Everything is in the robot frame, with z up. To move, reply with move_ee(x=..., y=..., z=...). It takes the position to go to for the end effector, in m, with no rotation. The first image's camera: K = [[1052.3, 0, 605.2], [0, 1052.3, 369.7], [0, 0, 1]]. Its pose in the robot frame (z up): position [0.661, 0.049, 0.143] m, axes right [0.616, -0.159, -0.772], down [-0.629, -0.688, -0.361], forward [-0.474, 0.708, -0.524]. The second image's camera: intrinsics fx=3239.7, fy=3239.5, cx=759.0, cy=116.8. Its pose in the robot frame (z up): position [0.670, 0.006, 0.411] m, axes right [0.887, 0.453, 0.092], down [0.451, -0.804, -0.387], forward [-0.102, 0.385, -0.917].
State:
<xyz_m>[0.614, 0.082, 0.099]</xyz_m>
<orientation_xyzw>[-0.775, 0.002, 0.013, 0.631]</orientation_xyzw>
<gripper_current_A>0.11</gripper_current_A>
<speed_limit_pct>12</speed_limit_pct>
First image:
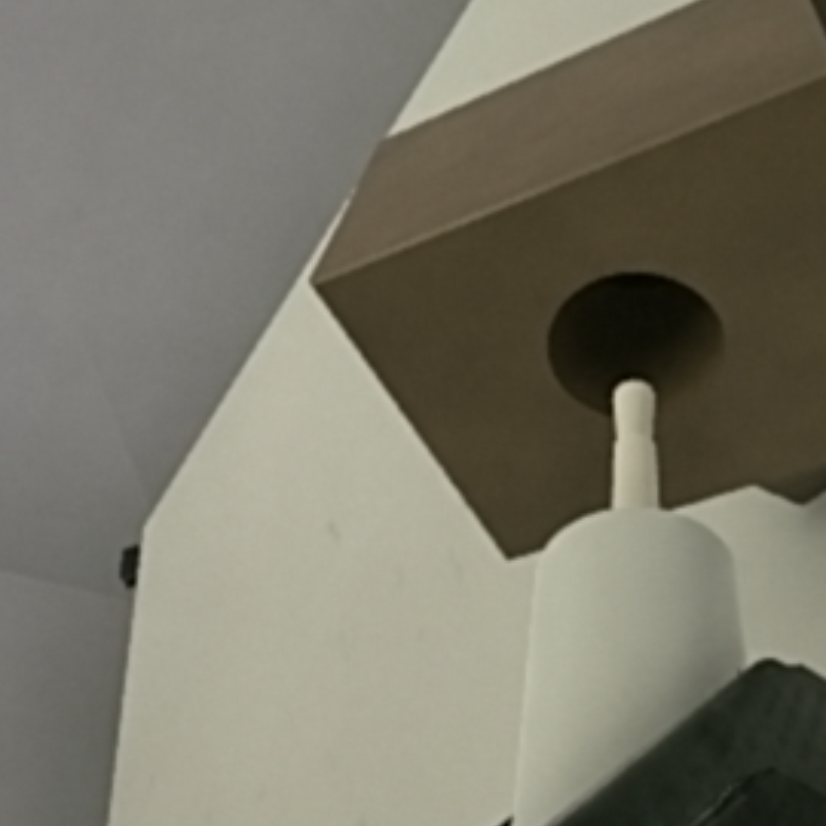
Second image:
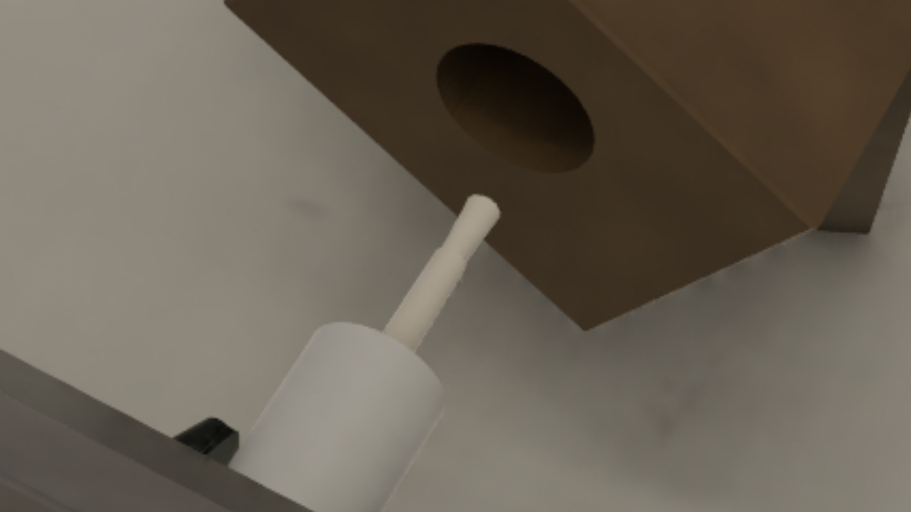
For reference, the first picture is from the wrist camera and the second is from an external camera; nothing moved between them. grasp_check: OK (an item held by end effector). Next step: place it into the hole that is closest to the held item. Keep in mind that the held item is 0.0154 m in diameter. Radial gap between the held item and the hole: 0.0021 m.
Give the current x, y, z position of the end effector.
[0.614, 0.082, 0.099]
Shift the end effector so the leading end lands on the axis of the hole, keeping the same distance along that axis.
move_ee(x=0.610, y=0.081, z=0.096)
